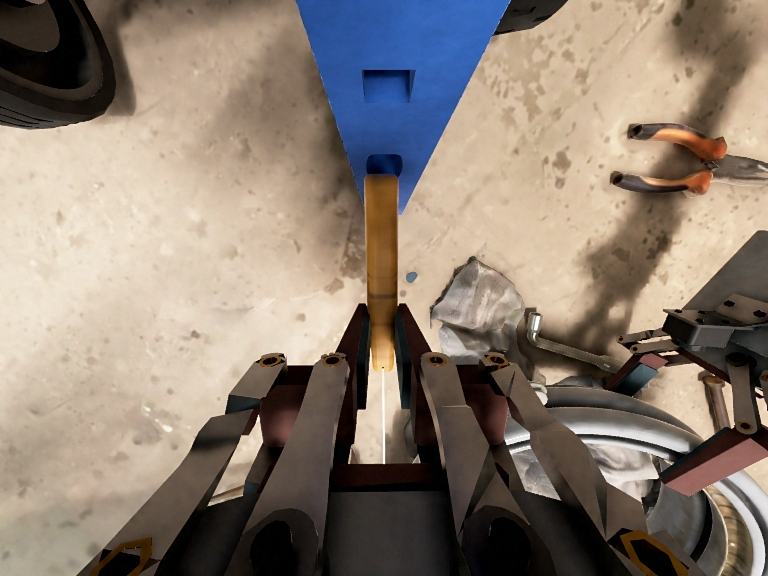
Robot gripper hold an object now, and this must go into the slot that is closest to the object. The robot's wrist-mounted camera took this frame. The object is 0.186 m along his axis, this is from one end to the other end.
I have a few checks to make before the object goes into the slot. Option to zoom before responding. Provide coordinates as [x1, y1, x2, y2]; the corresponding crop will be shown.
[190, 0, 620, 430]
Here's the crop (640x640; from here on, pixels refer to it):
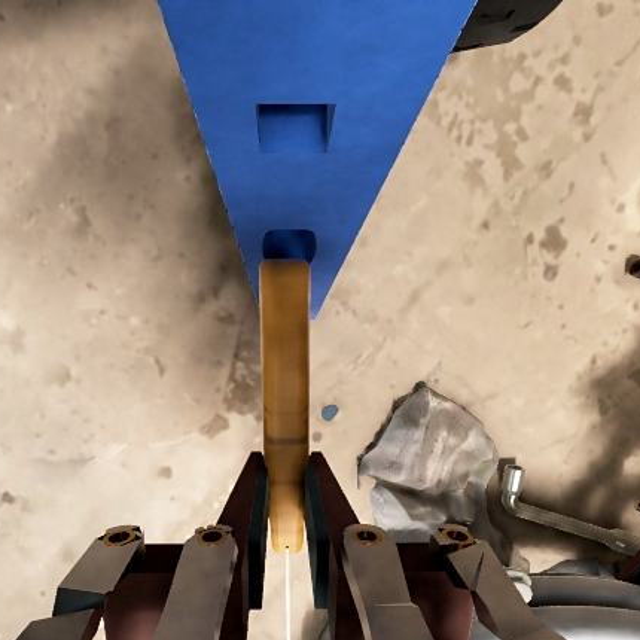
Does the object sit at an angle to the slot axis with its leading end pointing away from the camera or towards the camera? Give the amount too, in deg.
6 deg towards
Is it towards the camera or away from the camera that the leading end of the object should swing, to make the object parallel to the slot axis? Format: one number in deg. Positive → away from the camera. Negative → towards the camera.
6
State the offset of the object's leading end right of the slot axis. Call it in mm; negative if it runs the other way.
-2
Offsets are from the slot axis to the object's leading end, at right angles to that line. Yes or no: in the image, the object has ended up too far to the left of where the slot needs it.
Yes
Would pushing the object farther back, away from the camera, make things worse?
No
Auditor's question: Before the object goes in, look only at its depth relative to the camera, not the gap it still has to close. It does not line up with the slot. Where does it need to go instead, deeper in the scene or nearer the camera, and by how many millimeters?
Deeper in the scene, 4 mm
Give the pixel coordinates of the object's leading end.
(284, 261)
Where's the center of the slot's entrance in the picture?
(289, 252)
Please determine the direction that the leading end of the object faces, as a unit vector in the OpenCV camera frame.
[-0.01, -0.97, -0.24]
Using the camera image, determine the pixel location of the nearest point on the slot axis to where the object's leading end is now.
(289, 265)
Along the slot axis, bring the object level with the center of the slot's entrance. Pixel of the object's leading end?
(284, 248)
